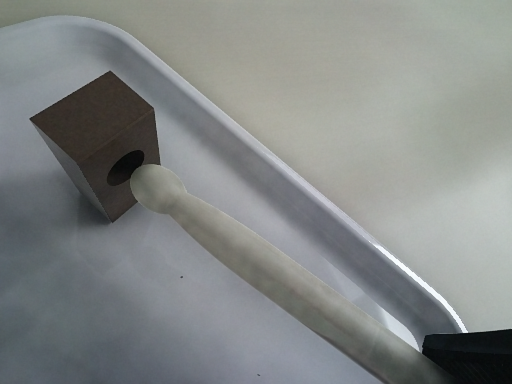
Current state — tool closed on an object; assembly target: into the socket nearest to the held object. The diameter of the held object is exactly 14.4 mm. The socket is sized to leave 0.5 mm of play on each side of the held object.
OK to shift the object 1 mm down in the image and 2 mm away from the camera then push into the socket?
No. Tilt the object's back end 6° down in the image, pivoting on its leading end. Then make that move, and slide it straight in.
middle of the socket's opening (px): (126, 168)
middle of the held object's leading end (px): (134, 171)
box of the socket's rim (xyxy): [106, 150, 144, 185]
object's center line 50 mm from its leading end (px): (260, 263)
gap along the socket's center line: 4 mm
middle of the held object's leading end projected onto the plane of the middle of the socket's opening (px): (126, 164)
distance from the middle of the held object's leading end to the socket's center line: 2 mm
